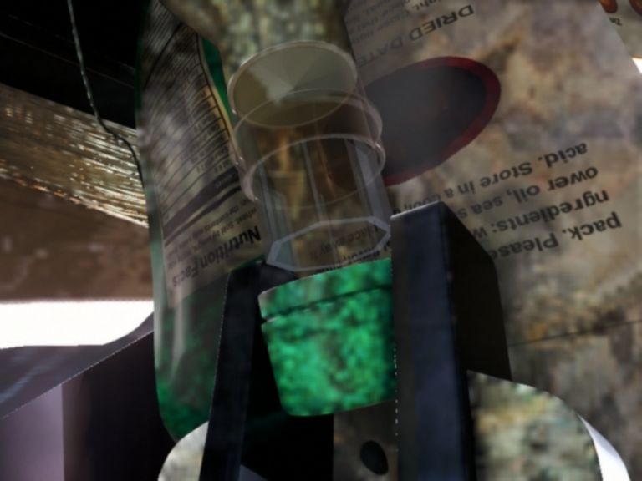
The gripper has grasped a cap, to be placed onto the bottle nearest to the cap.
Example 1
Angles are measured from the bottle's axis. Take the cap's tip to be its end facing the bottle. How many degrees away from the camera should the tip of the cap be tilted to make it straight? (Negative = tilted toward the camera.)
12.4°
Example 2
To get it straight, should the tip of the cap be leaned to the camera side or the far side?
Lean it 12.4° to the far side.
